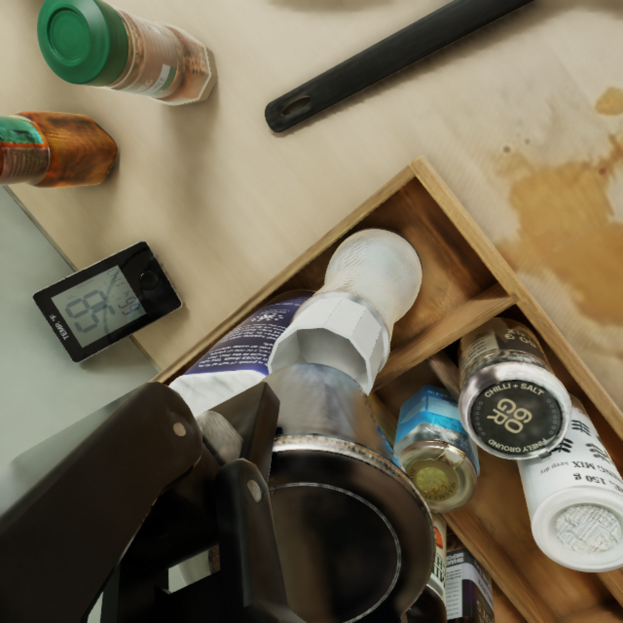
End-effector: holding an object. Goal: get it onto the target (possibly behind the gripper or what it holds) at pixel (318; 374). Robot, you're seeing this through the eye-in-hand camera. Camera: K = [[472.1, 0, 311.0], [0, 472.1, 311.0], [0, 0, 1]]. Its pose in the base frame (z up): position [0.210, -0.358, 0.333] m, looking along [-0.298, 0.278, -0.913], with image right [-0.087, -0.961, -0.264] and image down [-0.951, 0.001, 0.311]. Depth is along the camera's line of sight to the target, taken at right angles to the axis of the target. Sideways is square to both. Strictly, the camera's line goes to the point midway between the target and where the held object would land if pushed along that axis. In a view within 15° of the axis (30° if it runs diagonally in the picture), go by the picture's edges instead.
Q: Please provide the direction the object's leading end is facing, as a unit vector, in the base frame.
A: [0.03, 0.25, -0.97]
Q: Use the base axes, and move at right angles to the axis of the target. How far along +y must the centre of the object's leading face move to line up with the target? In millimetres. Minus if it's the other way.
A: -1.3
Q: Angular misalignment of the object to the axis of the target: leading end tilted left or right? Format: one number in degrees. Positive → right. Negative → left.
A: -13
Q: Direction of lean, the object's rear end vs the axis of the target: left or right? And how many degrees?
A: Right, 13°
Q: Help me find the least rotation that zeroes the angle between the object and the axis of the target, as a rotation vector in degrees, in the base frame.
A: [-15, 2, 0]
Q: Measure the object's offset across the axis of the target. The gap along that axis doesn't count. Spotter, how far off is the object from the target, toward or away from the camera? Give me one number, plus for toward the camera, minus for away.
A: -11.2 mm
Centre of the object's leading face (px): (308, 421)
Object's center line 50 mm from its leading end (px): (305, 524)
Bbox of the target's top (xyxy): [267, 324, 372, 422]
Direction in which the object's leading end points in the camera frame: [0.01, -0.33, 0.94]
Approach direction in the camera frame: [0.26, -0.31, 0.91]
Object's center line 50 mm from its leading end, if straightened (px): (258, 518)
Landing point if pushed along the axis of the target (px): (318, 402)
